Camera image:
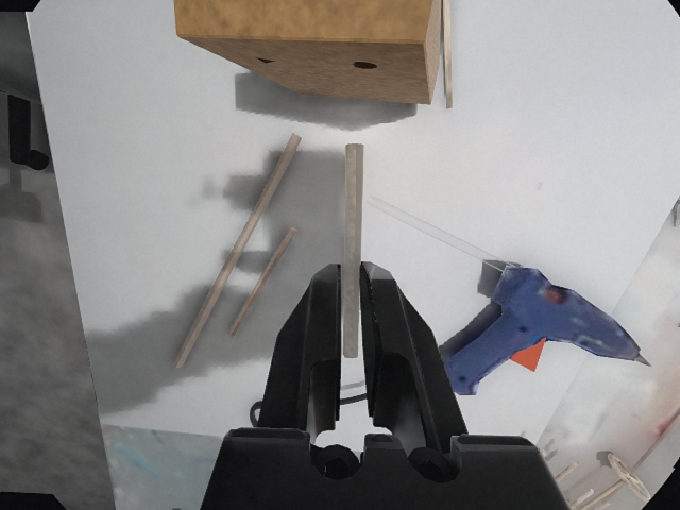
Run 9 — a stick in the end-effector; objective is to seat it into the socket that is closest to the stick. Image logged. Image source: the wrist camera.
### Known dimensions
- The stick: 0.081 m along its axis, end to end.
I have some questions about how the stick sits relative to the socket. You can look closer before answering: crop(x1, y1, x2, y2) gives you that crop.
crop(230, 0, 450, 220)
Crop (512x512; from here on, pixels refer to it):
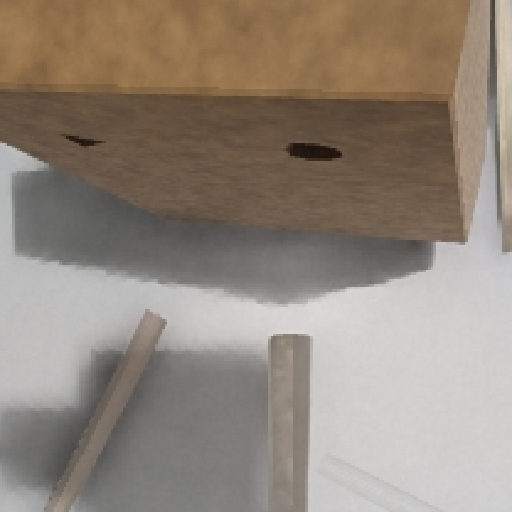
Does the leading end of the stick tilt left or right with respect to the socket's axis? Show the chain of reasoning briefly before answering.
Leading end at [290, 338]
20 mm back along its center line: [287, 471]
If it were straight, that would be at [274, 468]
The difference has a component of 13.3 px right
At about 6.18 px/mm, that's 13.3 / 6.18 = 2.2 mm
Its back end leans asin(2.2 / 20) = 6° that way, so its leading end points left
So: left
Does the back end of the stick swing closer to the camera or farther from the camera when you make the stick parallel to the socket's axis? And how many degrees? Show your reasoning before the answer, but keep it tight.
If it were straight, the stick would be seen about 90° from end-on
It's seen about 79° from end-on
Its back end leans 90 - 79 = 11° closer to the camera, so its leading end points farther from the camera
So: farther, 11°
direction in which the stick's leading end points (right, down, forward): [0.01, -0.98, -0.18]
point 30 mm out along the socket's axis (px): [284, 380]
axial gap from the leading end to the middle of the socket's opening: 23.9 mm
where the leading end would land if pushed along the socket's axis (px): [313, 155]
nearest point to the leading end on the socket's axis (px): [289, 338]
